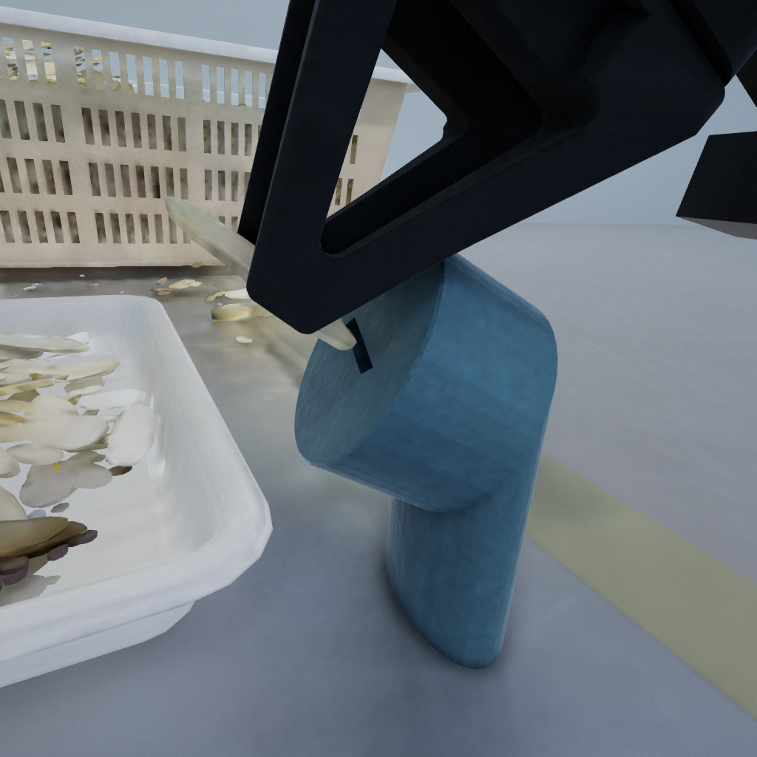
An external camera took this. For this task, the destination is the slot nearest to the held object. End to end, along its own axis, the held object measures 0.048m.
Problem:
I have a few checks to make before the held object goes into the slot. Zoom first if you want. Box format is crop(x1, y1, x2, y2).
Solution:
crop(70, 170, 430, 530)
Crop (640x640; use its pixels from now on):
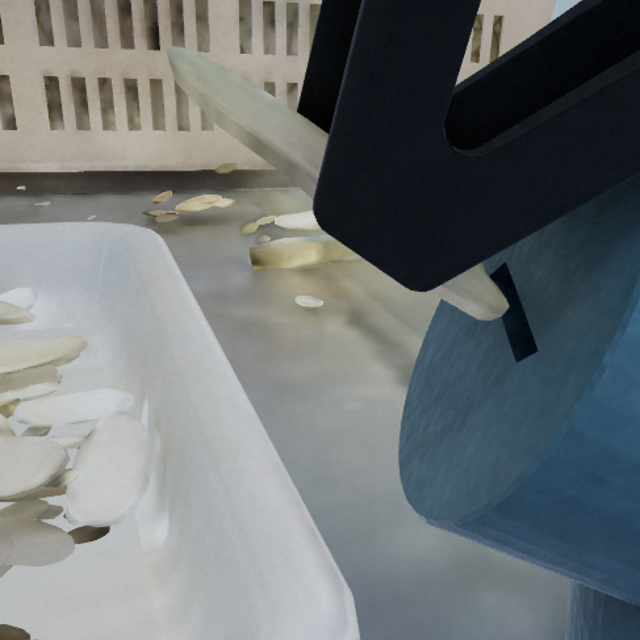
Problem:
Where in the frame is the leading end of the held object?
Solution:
[502, 305]
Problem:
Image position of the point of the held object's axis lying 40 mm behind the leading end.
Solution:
[233, 103]
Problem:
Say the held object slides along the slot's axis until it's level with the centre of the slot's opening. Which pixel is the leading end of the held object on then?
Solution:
[511, 309]
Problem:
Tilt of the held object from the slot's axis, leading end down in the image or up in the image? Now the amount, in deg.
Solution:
Down, 8°
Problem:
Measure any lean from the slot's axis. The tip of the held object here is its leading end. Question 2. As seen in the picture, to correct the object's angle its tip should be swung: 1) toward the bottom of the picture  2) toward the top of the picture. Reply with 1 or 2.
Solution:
2
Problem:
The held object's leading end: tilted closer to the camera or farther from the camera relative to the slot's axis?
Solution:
Farther
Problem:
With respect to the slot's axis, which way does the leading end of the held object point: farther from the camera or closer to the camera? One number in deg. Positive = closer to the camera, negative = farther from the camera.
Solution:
-5
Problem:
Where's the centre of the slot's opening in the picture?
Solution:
[511, 309]
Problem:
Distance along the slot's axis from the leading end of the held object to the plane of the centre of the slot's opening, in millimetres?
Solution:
1.3 mm
